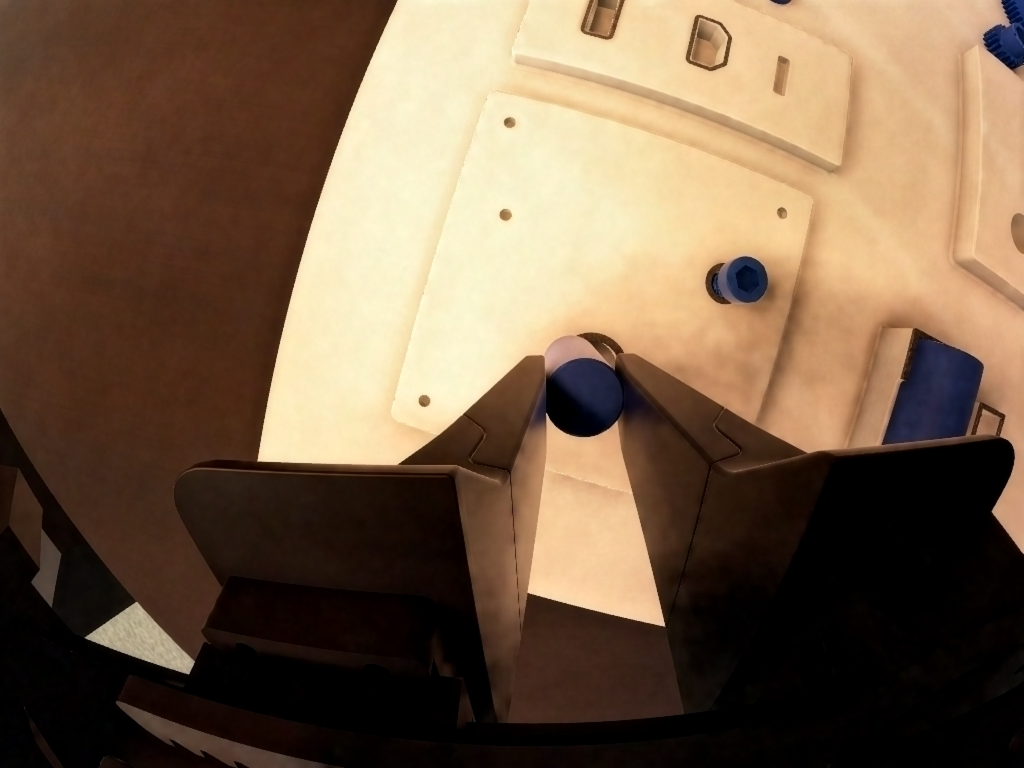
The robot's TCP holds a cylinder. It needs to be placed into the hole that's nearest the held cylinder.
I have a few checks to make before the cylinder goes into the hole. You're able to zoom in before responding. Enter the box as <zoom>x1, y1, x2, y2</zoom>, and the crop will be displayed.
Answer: <zoom>460, 270, 640, 450</zoom>
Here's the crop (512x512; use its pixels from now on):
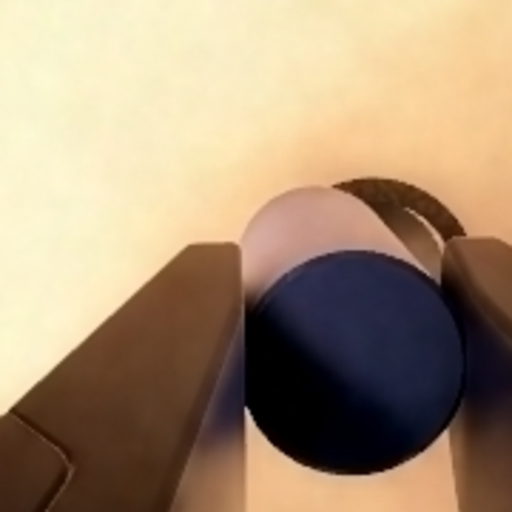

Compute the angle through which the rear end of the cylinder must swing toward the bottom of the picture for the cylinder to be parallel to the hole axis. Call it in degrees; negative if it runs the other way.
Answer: -4

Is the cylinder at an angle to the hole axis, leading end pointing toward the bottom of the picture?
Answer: No

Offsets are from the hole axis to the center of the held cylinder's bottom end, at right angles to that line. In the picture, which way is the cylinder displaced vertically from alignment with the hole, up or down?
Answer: Up

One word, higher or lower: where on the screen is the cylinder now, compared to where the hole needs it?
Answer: higher

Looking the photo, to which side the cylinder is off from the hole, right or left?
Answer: Left

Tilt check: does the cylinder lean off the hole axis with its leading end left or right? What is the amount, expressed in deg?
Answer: Left, 1°

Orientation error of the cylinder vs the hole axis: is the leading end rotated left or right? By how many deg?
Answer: Left, 1°

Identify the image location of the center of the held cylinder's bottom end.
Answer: (314, 263)

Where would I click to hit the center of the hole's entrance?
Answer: (373, 283)

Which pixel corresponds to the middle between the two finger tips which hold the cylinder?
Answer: (326, 305)

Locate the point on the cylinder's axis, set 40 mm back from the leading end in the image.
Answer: (346, 339)

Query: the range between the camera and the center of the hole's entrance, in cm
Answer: 15.1 cm

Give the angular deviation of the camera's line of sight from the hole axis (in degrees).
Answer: 7°

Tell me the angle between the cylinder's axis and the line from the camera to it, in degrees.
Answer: 9°

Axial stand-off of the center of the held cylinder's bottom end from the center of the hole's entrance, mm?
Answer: Can't tell exactly from nearly end-on: probably 0 to 6 mm. A look from the side would help.

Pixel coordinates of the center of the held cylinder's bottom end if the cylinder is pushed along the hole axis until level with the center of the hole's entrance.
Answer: (313, 261)
